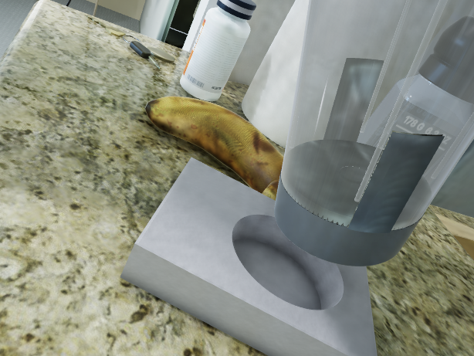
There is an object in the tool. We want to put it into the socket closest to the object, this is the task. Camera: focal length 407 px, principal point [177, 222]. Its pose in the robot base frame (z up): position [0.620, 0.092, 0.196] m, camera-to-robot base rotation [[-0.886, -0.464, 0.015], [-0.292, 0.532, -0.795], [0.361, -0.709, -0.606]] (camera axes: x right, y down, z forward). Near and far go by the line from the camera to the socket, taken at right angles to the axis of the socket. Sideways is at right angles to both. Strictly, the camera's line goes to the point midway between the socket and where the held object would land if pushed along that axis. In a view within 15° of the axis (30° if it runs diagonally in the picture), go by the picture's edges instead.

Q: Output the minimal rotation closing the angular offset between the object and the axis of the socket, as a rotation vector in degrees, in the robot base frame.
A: [6, -18, 0]
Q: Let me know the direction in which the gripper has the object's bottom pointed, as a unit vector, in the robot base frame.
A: [-0.31, -0.11, -0.95]
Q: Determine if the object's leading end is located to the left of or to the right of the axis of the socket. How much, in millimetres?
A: 8.2 mm right
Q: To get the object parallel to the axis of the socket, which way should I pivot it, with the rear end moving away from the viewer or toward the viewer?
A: Away
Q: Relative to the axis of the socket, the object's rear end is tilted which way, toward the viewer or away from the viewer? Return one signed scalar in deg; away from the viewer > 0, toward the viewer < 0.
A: -12.1
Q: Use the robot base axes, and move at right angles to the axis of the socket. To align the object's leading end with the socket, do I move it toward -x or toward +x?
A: +x
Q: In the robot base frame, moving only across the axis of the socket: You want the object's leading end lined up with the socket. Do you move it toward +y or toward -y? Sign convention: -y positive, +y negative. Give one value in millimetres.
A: -3.1
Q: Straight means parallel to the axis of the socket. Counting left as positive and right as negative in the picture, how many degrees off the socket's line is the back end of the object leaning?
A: 14.7°
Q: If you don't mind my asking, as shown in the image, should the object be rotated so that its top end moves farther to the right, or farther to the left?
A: Its top end should move 14.7° farther to the right.
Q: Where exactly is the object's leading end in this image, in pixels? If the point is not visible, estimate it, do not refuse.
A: [336, 222]
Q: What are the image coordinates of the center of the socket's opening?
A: [288, 257]
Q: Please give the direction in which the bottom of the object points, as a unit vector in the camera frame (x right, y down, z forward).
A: [-0.04, 0.75, 0.66]
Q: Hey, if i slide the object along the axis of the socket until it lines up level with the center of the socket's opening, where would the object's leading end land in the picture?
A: [302, 261]
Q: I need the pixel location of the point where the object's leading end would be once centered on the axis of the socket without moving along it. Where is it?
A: [320, 216]
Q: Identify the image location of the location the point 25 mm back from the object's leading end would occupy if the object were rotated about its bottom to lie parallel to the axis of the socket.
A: [364, 188]
